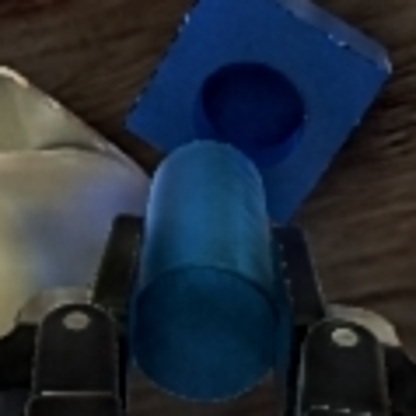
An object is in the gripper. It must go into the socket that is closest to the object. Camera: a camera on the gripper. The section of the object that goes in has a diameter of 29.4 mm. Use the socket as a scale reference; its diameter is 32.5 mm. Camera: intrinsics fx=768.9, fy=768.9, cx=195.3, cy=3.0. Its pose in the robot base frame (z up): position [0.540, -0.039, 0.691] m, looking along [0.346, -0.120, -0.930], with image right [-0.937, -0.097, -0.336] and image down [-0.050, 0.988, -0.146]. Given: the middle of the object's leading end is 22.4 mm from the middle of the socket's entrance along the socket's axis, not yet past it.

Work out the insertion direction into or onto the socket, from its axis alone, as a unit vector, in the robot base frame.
[0.19, -0.32, -0.93]

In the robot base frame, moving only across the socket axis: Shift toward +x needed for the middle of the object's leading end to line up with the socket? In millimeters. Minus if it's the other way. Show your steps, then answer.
Move to the right ≈ 3.9 mm, along [-0.93, 0.24, -0.27]
Move further from the camera ≈ -15.5 mm, along [0.31, 0.92, -0.25]
x: 3.9 × -0.93 + -15.5 × 0.31 = -8.4 mm
So: -8.4

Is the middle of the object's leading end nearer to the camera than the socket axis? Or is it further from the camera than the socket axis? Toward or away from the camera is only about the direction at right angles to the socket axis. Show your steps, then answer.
Leading end at (207, 191), socket at (248, 116)
Gap along the axis ≈ 22.4 mm
Pushed straight in, it lands at (219, 159)
Its miss has a component of 50.3 px further from the camera
Scale that way ≈ 3.25 px/mm
Offset = 50.3 / 3.25 = 15.5 mm
So: Further

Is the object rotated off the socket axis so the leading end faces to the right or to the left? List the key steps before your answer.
Leading end at (207, 191)
50 mm back along its center line: (204, 304)
If it were straight, that would be at (169, 297)
The difference has a component of 36.3 px to the right
At about 5.02 px/mm, that's 36.3 / 5.02 = 7.2 mm
Its tail end leans asin(7.2 / 50) = 8° that way, so its leading end points to the left
So: Left

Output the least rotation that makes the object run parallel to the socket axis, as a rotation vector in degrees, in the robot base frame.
[2, 8, -2]

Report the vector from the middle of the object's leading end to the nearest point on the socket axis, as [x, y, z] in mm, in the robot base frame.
[-8.4, -13.3, 2.8]
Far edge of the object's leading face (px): (191, 240)
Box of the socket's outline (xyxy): [192, 61, 305, 169]
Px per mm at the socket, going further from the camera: 3.3
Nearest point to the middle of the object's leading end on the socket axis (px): (239, 144)
